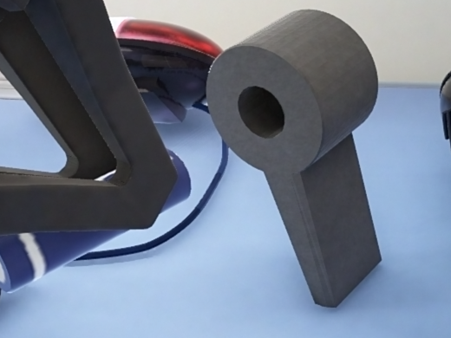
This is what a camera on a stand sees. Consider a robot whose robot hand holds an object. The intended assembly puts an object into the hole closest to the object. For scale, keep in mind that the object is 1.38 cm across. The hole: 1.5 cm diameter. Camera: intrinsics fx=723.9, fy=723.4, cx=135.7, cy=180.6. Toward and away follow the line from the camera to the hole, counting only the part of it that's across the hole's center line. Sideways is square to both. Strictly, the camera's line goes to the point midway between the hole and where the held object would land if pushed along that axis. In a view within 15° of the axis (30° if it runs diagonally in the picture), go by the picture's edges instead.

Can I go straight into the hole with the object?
No. Swing the object's back end 6.8 degrees down in the image and 4.1 degrees towards the camera, pivoting on its leading end. Move the object 2.2 mm towards the camera. Then guide it straight in.
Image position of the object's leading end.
(176, 172)
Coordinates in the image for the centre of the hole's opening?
(260, 112)
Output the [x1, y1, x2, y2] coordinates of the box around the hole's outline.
[237, 85, 284, 138]
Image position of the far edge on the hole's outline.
(244, 123)
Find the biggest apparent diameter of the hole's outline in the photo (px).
57
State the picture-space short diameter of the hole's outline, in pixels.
41
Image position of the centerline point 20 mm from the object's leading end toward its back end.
(110, 205)
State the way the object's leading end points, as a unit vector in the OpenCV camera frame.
[0.78, -0.39, 0.48]
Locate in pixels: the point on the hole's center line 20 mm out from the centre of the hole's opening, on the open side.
(212, 145)
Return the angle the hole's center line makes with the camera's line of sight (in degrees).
45.5
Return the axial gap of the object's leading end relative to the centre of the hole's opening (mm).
32.2
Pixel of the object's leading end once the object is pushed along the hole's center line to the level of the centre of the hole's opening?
(256, 117)
